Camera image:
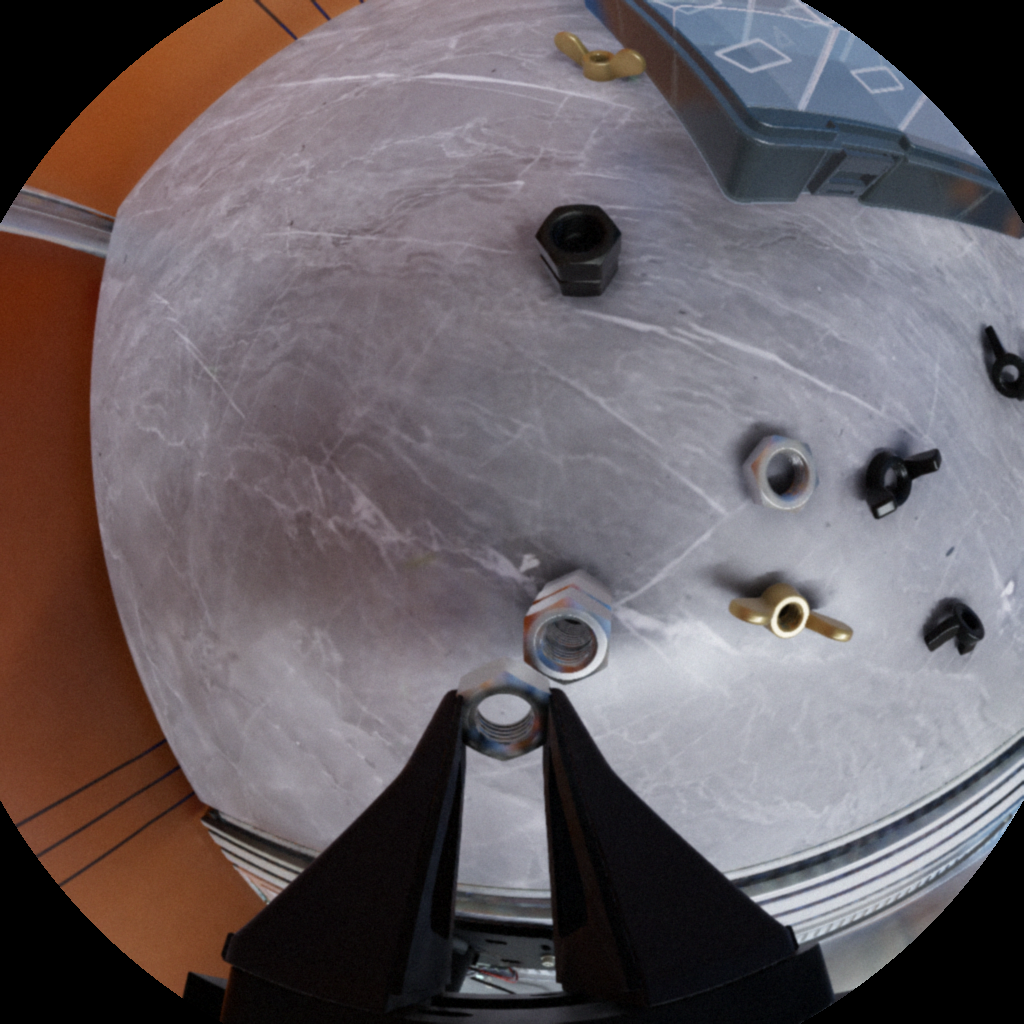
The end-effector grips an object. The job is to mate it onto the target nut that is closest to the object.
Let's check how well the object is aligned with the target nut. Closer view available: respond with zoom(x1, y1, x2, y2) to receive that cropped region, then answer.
zoom(350, 510, 670, 830)
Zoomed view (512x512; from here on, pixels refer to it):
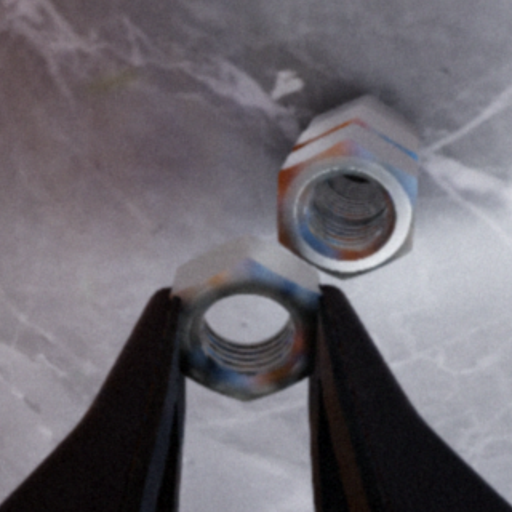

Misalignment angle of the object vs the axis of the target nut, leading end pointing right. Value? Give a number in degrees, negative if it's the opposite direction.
-13

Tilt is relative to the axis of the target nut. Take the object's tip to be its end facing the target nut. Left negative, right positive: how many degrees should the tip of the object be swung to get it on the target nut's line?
13°

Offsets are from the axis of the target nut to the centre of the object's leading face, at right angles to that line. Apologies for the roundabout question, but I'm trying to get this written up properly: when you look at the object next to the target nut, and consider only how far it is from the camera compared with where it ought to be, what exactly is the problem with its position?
It's too far from the camera

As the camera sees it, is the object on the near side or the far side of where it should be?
the far side

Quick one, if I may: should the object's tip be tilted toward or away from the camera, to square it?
Toward
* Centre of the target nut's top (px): [343, 216]
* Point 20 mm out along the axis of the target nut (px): [326, 274]
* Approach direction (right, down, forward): [0.24, -0.10, 0.97]
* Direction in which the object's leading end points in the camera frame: [-0.03, -0.02, 1.00]
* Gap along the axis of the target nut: 8.8 mm
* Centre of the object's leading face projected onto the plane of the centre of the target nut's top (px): [258, 278]
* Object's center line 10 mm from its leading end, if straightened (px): [229, 334]
